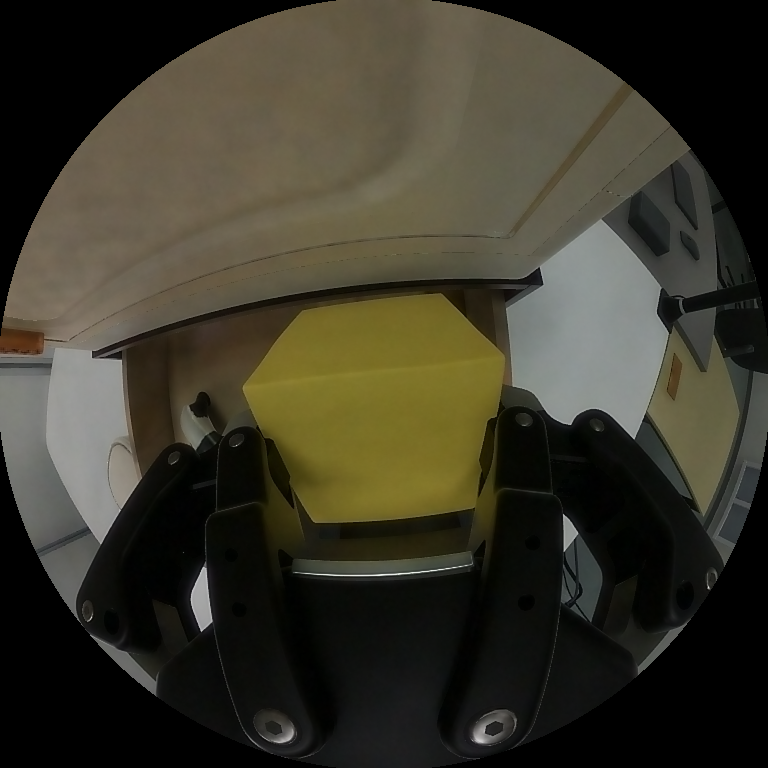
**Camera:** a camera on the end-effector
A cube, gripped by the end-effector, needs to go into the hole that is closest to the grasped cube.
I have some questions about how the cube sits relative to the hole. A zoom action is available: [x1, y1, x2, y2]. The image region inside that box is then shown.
[280, 240, 610, 570]
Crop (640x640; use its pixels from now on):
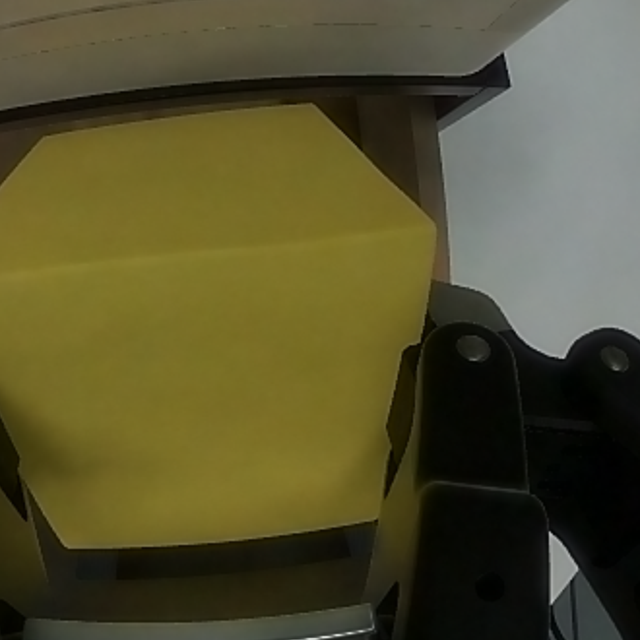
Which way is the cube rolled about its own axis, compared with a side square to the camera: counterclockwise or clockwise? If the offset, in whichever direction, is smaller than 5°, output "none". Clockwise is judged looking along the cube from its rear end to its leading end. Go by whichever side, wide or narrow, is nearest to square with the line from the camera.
none
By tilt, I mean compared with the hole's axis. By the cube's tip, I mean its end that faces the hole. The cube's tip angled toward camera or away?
away
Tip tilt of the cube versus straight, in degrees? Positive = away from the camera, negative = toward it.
+7°
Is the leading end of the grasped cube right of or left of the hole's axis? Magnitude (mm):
0 mm
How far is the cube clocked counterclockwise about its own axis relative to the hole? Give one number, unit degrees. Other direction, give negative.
0
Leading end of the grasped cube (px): (212, 425)
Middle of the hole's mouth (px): (219, 463)
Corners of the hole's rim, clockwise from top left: (108, 395), (320, 372), (384, 550), (72, 580)
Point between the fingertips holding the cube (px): (191, 241)
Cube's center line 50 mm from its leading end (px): (182, 220)
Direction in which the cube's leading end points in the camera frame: [0.11, 0.84, 0.53]
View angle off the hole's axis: 45°
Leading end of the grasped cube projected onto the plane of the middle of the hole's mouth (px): (217, 462)
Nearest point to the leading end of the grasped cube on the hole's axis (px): (214, 425)
